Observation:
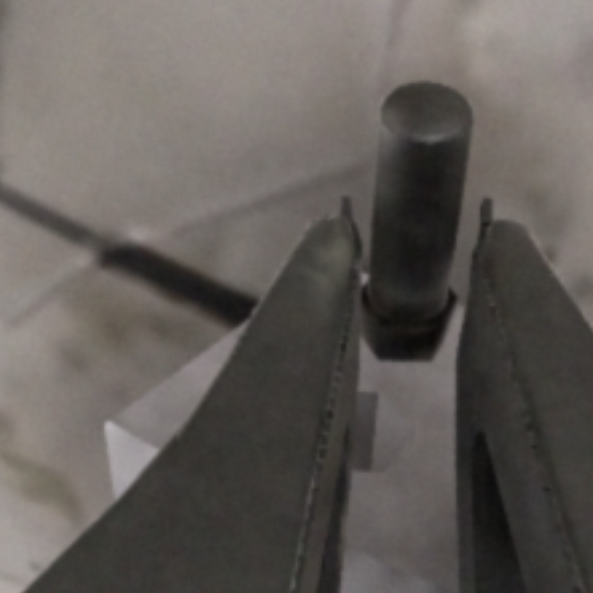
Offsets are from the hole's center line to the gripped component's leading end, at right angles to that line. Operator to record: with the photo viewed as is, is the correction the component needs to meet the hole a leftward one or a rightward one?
Leftward

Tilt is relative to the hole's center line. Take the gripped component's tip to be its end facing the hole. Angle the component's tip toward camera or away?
toward

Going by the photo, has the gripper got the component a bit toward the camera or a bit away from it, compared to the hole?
A bit toward the camera, 2 mm.

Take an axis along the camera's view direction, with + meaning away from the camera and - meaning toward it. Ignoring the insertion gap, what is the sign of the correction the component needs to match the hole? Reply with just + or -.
+
